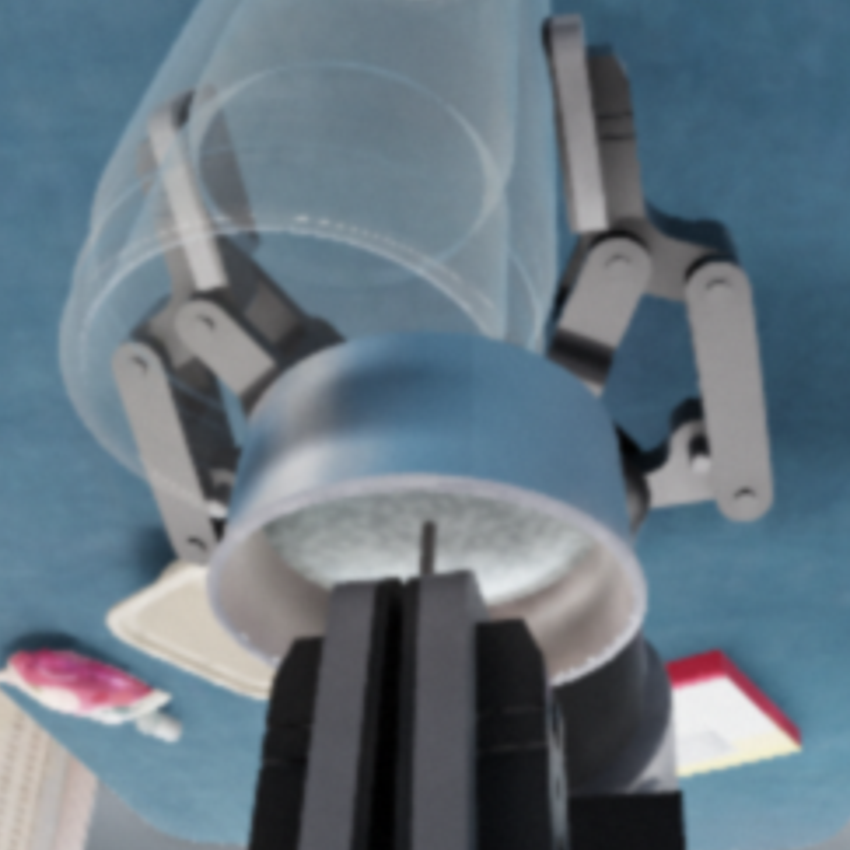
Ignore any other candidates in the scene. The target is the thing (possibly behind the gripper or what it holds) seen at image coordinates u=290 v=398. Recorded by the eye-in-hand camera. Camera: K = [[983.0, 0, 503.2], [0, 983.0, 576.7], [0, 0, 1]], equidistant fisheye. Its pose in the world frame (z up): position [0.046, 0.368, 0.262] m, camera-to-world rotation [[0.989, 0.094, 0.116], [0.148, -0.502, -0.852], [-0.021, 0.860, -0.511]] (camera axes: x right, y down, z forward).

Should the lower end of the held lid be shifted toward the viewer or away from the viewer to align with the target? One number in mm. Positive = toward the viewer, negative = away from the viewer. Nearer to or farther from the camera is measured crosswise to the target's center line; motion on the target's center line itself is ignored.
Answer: 3.2
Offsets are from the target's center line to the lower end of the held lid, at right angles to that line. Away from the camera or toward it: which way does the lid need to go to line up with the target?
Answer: toward
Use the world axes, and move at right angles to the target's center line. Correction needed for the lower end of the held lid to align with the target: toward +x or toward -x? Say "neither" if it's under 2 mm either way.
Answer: -x
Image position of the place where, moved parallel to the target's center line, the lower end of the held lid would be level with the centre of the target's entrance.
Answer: (433, 433)
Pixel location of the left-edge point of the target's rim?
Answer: (84, 375)
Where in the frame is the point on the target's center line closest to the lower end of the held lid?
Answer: (284, 428)
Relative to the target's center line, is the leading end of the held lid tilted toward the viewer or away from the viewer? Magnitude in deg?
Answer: 1° away
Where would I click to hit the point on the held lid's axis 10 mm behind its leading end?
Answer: (428, 528)
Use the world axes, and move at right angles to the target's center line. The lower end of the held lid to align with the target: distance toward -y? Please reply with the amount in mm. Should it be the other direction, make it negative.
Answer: -4.2
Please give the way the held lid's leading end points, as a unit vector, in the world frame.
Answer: [-0.03, -0.01, -1.00]
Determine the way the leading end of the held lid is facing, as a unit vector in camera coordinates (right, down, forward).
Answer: [-0.01, -0.86, 0.52]
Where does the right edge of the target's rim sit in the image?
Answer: (501, 427)
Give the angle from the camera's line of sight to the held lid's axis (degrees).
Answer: 52
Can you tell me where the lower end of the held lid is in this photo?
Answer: (431, 463)
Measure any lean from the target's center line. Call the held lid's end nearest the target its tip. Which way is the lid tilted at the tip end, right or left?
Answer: Left
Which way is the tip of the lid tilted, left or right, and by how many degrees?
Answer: Left, 2 degrees
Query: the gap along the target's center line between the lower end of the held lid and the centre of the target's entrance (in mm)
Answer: 4.9
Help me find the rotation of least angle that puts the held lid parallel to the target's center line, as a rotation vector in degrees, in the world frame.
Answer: [1, -2, 0]
